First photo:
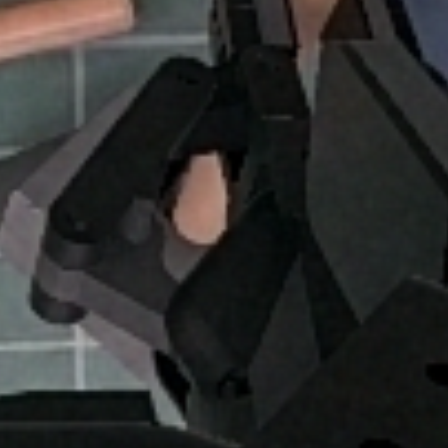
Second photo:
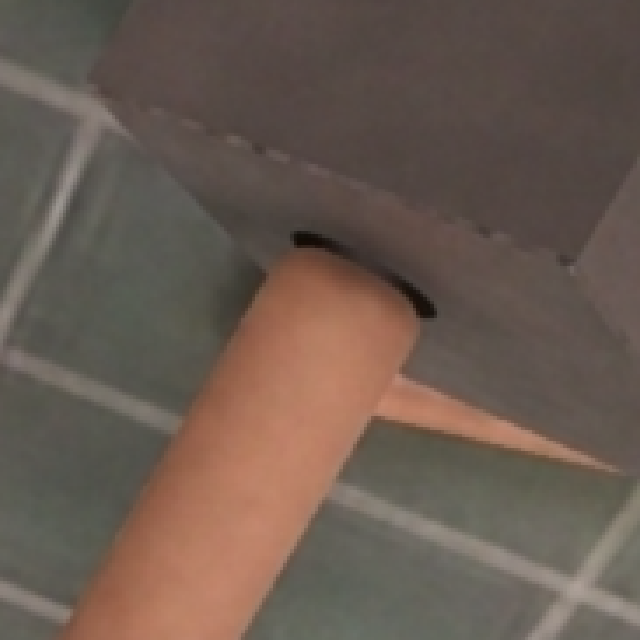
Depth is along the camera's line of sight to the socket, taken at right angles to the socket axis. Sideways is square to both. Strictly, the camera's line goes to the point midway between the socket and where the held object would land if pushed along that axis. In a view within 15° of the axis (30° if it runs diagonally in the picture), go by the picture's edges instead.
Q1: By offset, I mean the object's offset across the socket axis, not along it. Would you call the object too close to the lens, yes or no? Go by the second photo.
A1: Yes

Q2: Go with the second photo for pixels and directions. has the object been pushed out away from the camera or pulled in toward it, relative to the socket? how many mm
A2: pulled in toward the camera, 7.2 mm

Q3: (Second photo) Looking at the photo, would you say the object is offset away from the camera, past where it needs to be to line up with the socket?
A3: No

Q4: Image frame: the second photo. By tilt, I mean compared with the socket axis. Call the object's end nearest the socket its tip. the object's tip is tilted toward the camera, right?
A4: yes
